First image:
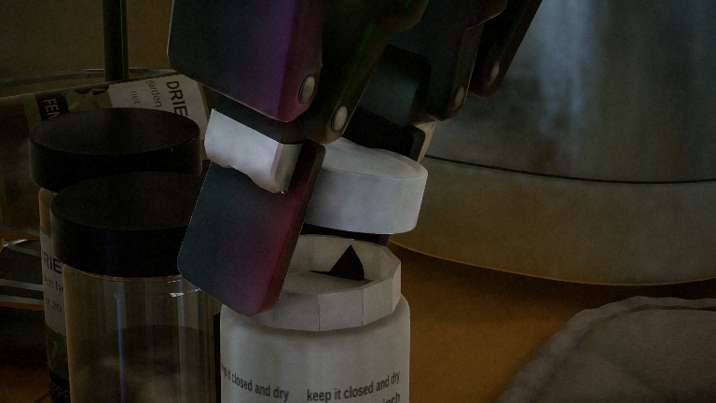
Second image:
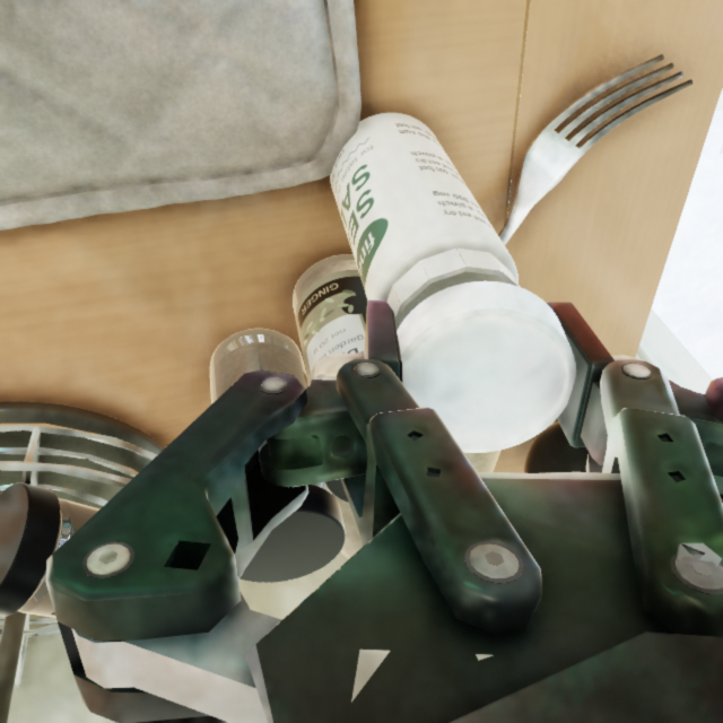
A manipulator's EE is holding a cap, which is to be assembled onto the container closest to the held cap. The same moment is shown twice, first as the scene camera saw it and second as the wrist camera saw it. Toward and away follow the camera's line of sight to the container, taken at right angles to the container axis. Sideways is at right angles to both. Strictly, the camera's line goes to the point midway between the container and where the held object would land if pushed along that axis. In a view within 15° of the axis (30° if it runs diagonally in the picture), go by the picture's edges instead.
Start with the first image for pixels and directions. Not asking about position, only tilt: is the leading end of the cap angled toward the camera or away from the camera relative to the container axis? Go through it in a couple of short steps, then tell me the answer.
If it were straight, the cap would be seen about 71° from end-on
It's seen about 78° from end-on
Its tail end leans 78 - 71 = 7° away from the camera, so its leading end points toward the camera
Answer: toward

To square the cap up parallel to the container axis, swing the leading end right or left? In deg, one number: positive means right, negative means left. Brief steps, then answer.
Leading end at (318, 204)
10 mm back along its center line: (328, 158)
If it were straight, that would be at (317, 159)
The difference has a component of 10.2 px right
At about 4.84 px/mm, that's 10.2 / 4.84 = 2.1 mm
Its tail end leans asin(2.1 / 10) = 12° that way, so its leading end points left
Answer: 12
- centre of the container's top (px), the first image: (315, 263)
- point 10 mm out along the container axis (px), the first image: (314, 218)
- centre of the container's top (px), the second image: (458, 325)
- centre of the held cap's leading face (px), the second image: (476, 356)
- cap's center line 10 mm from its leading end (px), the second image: (482, 381)
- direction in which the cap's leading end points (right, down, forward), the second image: [0.01, -0.58, 0.81]
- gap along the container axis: 13.1 mm
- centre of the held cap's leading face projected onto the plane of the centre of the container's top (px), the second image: (459, 322)
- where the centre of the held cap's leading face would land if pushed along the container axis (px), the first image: (318, 264)
